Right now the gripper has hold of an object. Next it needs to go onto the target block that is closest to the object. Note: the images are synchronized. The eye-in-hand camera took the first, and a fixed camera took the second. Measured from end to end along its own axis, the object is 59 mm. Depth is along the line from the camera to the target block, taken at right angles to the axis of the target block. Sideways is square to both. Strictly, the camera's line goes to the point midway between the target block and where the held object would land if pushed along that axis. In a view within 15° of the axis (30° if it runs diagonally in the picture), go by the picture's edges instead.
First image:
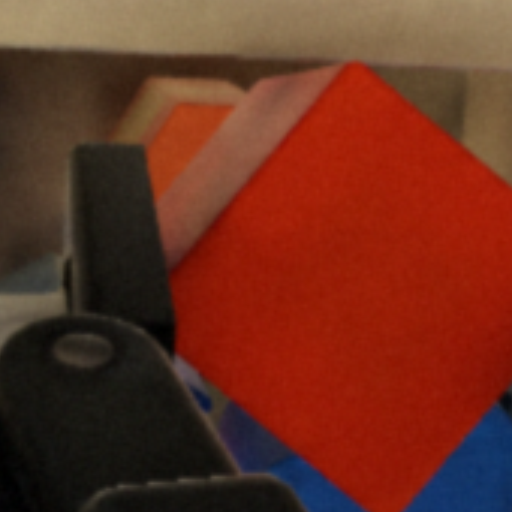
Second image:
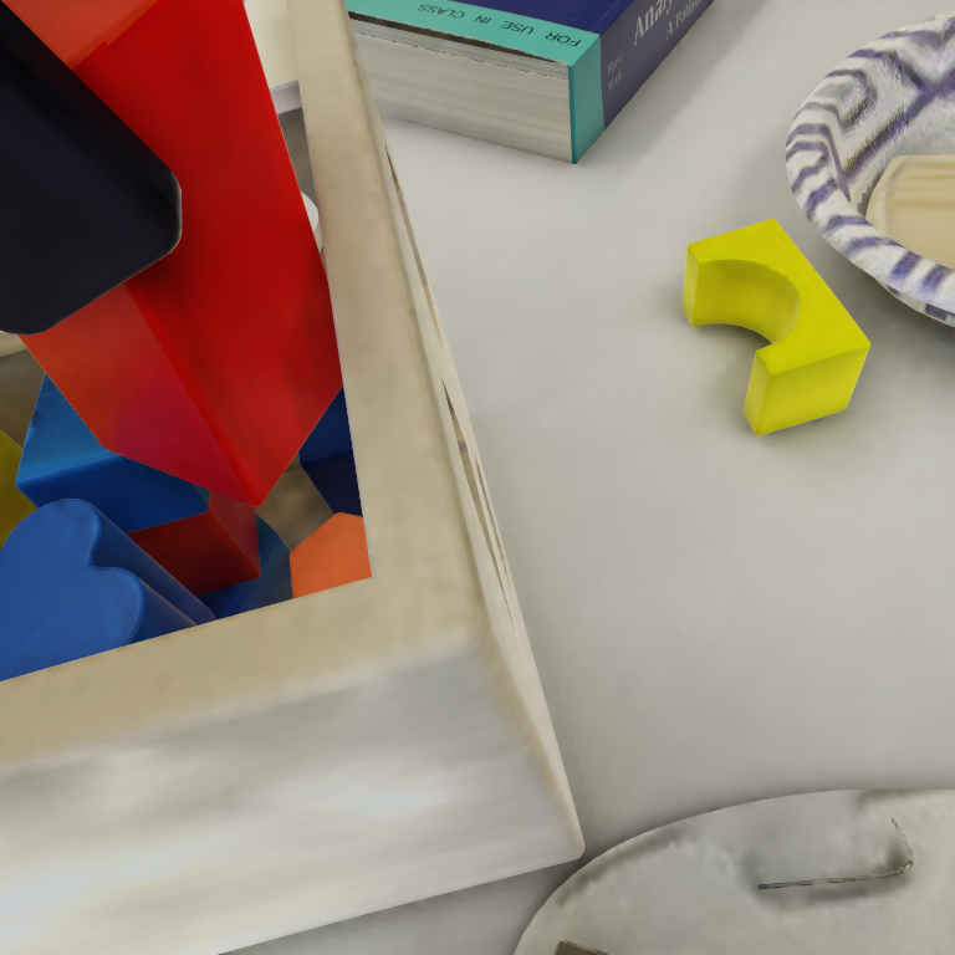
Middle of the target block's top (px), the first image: [221, 188]
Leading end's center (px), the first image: [276, 249]
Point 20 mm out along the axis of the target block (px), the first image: [239, 207]
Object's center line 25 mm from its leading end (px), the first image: [313, 264]
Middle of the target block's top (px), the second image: [344, 564]
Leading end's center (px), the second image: [233, 408]
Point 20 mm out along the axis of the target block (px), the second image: [311, 518]
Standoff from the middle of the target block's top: 54.3 mm
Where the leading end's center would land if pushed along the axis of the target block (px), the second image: [345, 563]
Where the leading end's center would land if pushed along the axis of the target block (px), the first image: [219, 187]
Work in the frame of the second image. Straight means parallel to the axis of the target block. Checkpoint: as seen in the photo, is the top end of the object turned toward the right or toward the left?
right
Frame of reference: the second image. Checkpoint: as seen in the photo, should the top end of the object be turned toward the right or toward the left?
left
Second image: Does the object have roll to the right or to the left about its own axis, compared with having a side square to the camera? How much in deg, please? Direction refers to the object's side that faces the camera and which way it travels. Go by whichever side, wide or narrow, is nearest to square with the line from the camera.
34.8 degrees right
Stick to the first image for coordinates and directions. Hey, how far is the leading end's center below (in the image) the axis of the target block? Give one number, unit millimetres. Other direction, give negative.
-0.1
